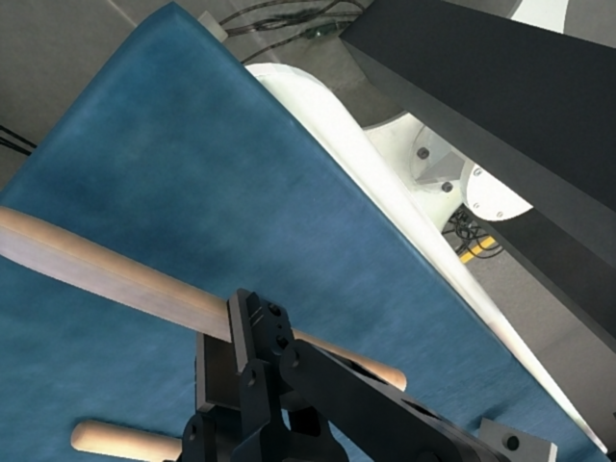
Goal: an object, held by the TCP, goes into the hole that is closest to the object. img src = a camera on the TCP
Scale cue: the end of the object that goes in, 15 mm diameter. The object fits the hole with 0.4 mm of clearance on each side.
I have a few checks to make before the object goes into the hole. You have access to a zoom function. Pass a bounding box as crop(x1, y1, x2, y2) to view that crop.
crop(330, 272, 520, 462)
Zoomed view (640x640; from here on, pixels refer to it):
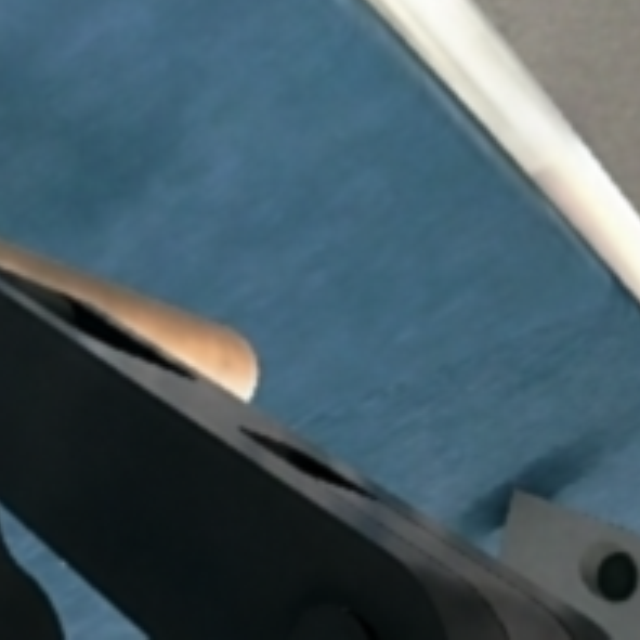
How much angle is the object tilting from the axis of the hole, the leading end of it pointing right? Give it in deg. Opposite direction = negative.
8
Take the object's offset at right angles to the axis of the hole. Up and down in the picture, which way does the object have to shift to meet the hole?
Up
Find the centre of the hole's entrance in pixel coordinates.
(608, 571)
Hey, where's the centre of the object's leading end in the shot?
(231, 375)
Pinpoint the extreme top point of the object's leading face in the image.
(226, 339)
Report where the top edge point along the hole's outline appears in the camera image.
(599, 540)
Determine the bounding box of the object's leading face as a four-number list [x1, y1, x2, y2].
[201, 338, 262, 413]
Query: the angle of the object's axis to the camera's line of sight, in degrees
36 deg
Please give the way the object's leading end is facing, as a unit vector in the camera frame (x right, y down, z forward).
[0.70, 0.44, 0.56]
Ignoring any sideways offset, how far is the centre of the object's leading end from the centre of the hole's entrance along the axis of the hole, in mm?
Unclear when looking along the axis: probably 201 to 249 mm. A side view would help.
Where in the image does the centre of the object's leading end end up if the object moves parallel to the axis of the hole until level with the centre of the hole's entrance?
(602, 588)
